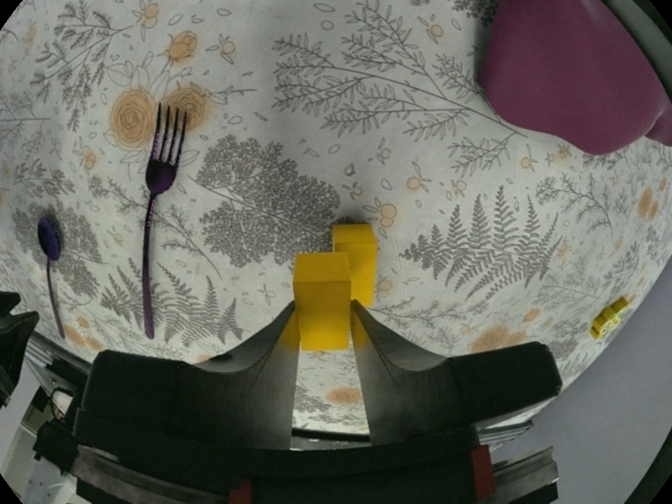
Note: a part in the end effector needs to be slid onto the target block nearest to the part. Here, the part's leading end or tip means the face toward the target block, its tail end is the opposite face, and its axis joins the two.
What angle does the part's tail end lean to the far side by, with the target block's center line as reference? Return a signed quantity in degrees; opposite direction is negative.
1
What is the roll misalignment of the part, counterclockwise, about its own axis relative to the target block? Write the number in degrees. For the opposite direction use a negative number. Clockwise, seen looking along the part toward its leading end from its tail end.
0
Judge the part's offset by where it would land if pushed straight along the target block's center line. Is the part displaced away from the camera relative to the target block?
No
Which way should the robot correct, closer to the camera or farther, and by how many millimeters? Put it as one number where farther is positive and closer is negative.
+4.5 mm
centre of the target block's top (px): [355, 278]
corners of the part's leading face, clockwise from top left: [295, 252], [347, 251], [345, 319], [303, 320]
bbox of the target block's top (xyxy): [333, 241, 378, 309]
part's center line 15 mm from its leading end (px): [323, 307]
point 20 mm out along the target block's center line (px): [359, 299]
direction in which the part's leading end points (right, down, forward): [-0.05, -0.53, 0.84]
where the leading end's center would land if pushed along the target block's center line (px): [322, 275]
